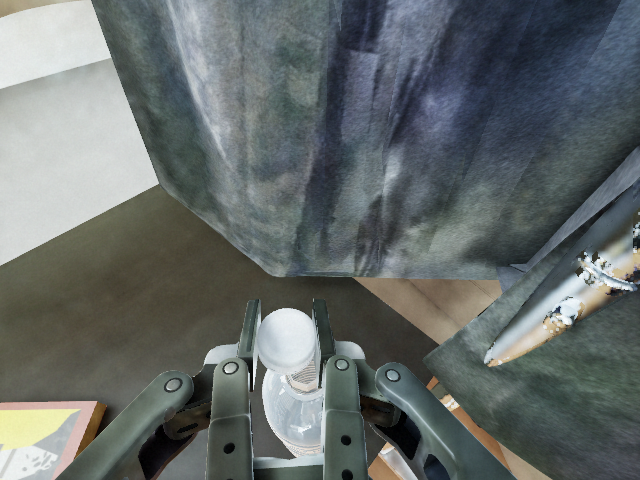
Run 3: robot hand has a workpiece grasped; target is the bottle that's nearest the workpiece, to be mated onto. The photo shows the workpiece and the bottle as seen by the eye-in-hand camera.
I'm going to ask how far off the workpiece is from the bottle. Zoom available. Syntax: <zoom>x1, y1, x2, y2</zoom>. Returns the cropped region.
<zoom>250, 310, 350, 410</zoom>
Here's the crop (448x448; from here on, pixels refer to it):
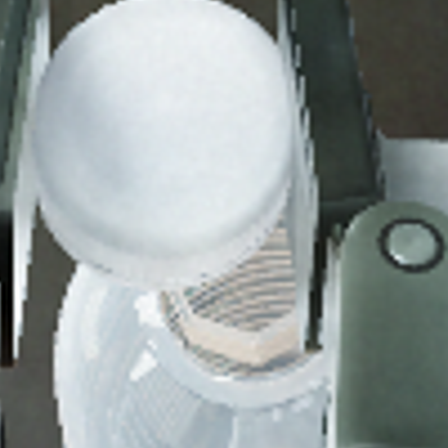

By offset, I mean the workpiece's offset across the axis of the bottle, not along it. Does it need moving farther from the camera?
No.

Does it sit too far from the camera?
Yes.

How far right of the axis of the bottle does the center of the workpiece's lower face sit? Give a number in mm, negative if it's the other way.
-7.0

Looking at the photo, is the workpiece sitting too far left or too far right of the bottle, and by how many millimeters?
Too far left, 7.0 mm

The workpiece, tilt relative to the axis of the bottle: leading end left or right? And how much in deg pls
Left, 7.4°

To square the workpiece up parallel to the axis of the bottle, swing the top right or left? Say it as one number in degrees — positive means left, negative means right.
+7.4

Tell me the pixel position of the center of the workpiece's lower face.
x=164, y=155

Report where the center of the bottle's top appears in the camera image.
x=247, y=247

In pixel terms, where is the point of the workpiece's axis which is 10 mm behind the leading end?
x=167, y=120

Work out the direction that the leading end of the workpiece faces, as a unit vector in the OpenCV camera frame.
[-0.11, 0.63, 0.77]

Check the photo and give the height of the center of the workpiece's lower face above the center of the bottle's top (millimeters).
29.3 mm

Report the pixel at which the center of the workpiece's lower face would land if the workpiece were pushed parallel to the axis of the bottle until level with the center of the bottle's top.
x=188, y=241

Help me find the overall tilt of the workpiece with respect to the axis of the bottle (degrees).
7.7°
